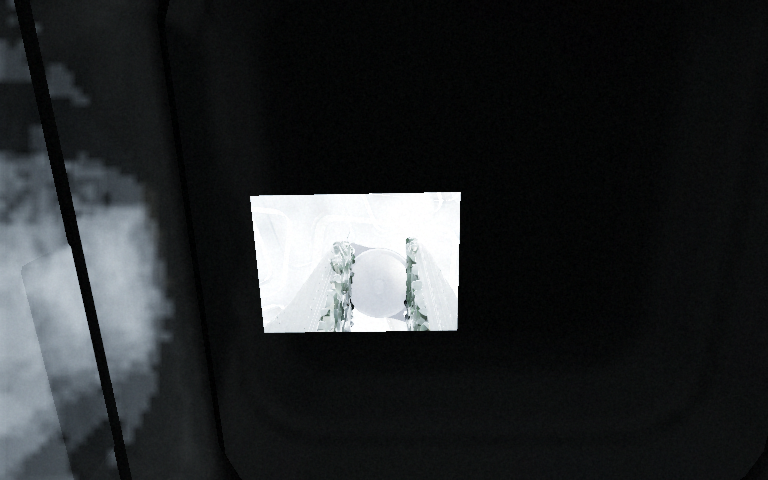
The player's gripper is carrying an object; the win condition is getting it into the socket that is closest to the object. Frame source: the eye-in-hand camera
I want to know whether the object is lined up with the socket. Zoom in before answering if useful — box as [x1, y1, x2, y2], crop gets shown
[250, 130, 540, 420]
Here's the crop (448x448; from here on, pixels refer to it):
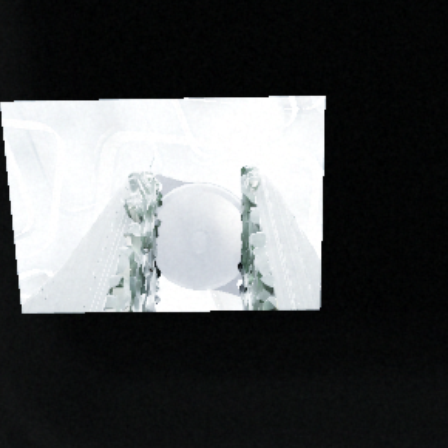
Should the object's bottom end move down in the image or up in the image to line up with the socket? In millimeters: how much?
up, 4 mm
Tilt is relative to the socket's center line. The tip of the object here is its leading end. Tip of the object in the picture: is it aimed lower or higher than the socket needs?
higher
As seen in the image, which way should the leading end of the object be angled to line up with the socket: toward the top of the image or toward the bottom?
bottom
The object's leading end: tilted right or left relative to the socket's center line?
left
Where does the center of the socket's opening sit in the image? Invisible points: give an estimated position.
x=204, y=208
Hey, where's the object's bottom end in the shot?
x=199, y=233
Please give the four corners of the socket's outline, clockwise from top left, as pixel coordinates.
x=101, y=126, x=325, y=148, x=311, y=292, x=85, y=267
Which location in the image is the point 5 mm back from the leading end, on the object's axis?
x=199, y=238
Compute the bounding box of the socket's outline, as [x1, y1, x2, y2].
[85, 126, 325, 292]
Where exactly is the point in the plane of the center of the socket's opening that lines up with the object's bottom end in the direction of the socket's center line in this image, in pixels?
x=202, y=232
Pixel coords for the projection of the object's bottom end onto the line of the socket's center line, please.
x=201, y=208
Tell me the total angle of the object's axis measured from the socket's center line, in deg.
9.0°
